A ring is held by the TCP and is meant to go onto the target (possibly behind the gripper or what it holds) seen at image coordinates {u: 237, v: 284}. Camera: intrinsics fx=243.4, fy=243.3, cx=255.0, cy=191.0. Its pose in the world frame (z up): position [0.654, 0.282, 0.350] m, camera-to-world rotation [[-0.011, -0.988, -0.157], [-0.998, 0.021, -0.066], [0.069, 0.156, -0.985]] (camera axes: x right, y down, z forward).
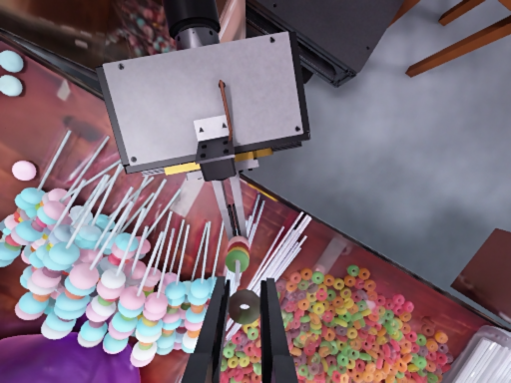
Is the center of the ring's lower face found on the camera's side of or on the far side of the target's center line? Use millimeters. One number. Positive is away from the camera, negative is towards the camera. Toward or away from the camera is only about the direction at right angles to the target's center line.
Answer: -2.6
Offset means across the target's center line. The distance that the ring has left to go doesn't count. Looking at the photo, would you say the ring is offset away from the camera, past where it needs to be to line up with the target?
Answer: No
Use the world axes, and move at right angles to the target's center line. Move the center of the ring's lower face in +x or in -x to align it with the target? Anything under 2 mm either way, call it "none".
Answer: -x
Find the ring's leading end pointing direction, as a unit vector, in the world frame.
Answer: [0.02, -0.06, -1.00]
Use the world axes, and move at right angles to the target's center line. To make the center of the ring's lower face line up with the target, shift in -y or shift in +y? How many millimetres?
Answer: 4.2 mm +y
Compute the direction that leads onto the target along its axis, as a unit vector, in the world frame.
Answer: [0.00, 0.00, -1.00]
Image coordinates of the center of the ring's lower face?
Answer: (244, 302)
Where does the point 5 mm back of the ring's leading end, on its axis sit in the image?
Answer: (244, 308)
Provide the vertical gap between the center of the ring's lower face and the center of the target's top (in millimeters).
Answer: 22.6
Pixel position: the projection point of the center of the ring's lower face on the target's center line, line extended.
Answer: (237, 306)
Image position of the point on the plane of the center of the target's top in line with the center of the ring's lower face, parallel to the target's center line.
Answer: (243, 280)
